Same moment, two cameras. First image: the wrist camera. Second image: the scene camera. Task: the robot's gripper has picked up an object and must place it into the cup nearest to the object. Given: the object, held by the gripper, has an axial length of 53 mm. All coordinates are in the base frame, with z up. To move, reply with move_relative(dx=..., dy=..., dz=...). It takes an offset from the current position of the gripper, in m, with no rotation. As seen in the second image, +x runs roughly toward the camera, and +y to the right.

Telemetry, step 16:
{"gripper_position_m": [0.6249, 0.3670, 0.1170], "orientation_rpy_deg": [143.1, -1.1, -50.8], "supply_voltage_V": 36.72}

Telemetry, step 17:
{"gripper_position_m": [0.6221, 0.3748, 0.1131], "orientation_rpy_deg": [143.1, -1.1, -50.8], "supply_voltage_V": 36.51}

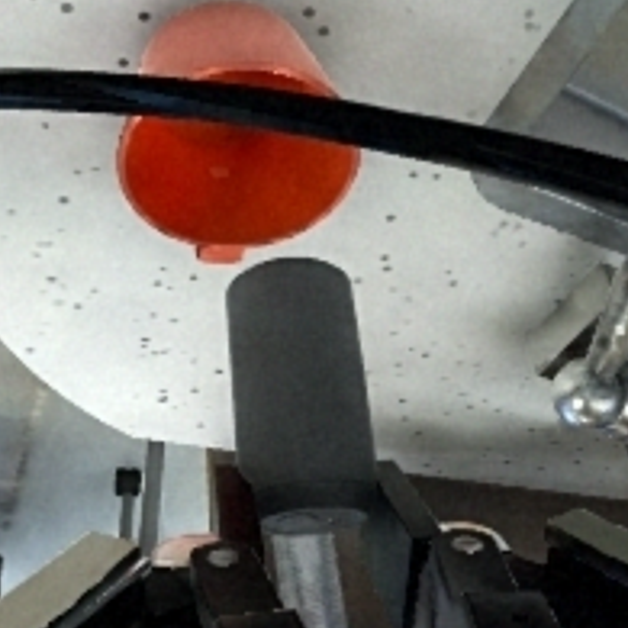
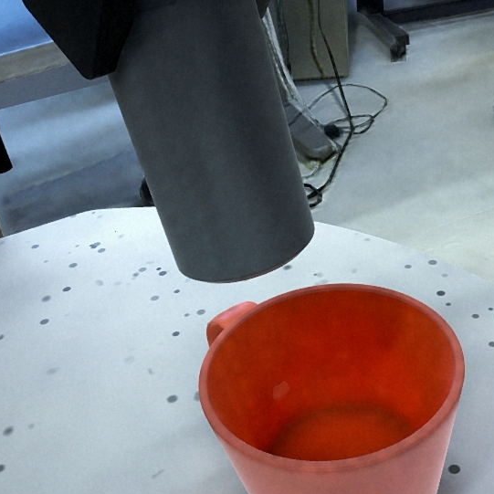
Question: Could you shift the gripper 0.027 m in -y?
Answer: move_relative(dx=0.0000, dy=-0.0270, dz=0.0000)

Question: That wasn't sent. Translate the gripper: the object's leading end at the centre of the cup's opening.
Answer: move_relative(dx=0.0030, dy=0.0127, dz=-0.0289)

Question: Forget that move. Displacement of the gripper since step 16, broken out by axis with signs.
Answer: [-0.0028, 0.0078, -0.0039]
